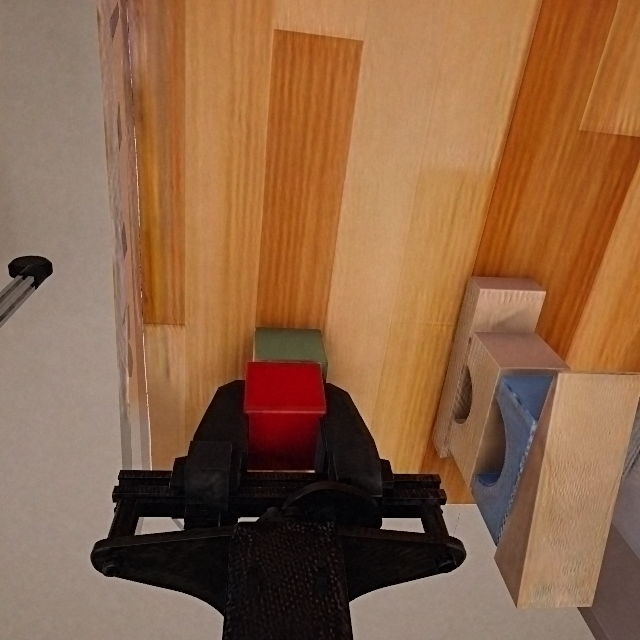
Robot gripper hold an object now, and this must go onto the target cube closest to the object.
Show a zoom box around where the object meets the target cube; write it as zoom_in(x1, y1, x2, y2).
zoom_in(200, 330, 380, 510)
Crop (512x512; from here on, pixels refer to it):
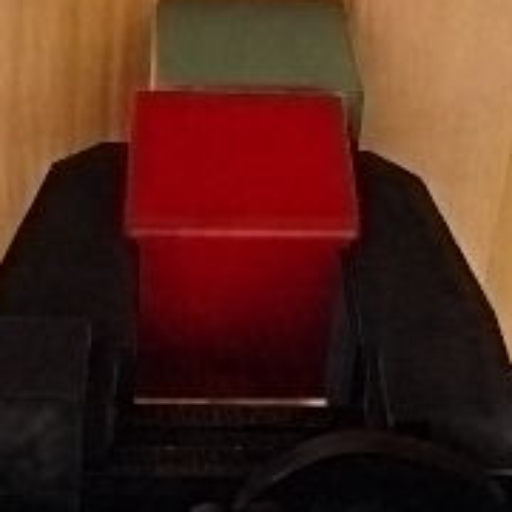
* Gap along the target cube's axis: 2 mm
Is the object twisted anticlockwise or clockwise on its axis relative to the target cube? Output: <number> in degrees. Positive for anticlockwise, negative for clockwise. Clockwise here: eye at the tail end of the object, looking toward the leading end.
1
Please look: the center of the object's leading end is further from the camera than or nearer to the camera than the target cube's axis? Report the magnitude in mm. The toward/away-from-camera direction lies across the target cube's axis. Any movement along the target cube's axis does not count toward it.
Nearer, 2 mm
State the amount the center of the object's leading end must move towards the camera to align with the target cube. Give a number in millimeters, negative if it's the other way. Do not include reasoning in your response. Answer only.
-2
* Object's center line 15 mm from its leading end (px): (235, 245)
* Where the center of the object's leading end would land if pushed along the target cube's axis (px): (232, 167)
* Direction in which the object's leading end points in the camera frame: [-0.08, -0.51, 0.86]
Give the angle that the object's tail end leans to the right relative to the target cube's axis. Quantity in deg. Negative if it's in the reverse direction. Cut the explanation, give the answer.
-2
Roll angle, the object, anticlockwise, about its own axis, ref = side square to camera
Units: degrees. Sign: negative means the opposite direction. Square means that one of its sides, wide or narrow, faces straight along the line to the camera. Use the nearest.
-4
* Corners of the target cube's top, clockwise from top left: (152, 84), (367, 90), (346, 266), (144, 264)
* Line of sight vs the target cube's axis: 35°
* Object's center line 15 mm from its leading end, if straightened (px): (238, 240)
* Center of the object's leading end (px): (233, 174)
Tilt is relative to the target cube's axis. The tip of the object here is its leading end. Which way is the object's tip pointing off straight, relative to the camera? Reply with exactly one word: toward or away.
toward
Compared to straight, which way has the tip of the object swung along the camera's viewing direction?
Toward the camera
